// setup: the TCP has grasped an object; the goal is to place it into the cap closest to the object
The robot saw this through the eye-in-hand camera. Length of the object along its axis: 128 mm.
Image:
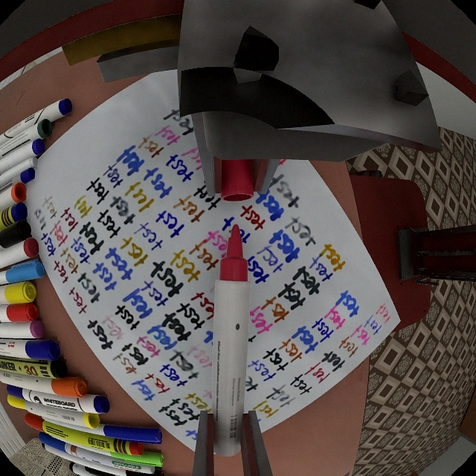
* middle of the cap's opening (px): (237, 197)
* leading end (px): (235, 224)
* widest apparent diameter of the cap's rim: 28 px
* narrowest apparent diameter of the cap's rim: 7 px
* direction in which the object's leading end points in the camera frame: [0.05, -0.99, 0.16]
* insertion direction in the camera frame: [-0.07, -1.00, 0.06]
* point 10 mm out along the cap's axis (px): (238, 217)
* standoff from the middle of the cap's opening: 13 mm
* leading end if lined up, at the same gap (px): (239, 224)
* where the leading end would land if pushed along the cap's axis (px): (234, 197)
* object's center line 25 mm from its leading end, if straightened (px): (239, 276)
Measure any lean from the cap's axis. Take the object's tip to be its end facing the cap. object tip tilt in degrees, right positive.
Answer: 6.7
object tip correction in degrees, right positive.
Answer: -6.7
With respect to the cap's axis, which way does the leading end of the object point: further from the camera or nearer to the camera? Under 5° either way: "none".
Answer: further
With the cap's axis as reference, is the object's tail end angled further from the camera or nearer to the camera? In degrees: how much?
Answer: 6.0° nearer
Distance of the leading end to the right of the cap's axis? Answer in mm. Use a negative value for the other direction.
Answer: -2
